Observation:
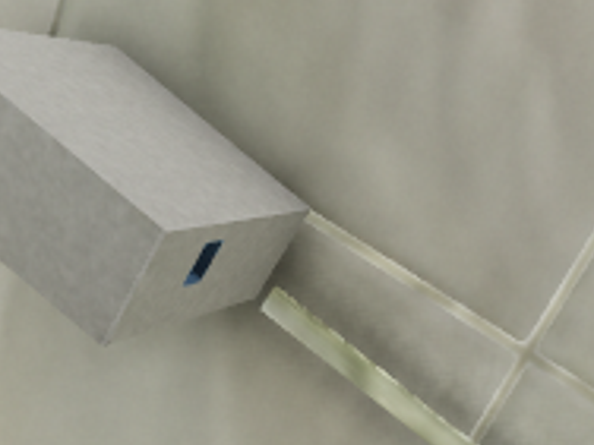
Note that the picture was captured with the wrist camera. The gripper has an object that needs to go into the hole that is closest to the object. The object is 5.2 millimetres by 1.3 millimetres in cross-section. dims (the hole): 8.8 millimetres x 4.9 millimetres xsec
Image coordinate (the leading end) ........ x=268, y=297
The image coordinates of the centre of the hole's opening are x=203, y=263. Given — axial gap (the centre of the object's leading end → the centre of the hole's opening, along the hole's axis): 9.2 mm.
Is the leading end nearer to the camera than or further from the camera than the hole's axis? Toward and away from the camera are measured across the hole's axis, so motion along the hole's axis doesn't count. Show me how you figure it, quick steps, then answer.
Leading end at x=268, y=297, hole at x=203, y=263
Gap along the axis ≈ 9.2 mm
Pushed straight in, it lands at x=228, y=264
Its miss has a component of 19.7 px further from the camera
Scale that way ≈ 2.3 px/mm
Offset = 19.7 / 2.3 = 8.6 mm
So: Further

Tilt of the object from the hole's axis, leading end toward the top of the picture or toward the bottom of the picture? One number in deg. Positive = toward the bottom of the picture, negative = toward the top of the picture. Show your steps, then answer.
Leading end at x=268, y=297
30 mm back along its center line: x=403, y=404
If it were straight, that would be at x=400, y=407
The difference has a component of 4.2 px toward the top of the picture
At about 5.73 px/mm, that's 4.2 / 5.73 = 0.7 mm
Its back end leans asin(0.7 / 30) = 1° that way, so its leading end points toward the bottom of the picture
So: +1
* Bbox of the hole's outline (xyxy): [182, 240, 223, 286]
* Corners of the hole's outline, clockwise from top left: x=206, y=243, x=223, y=240, x=200, y=281, x=182, y=286
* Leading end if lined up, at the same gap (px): x=245, y=298
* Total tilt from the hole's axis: 3 degrees
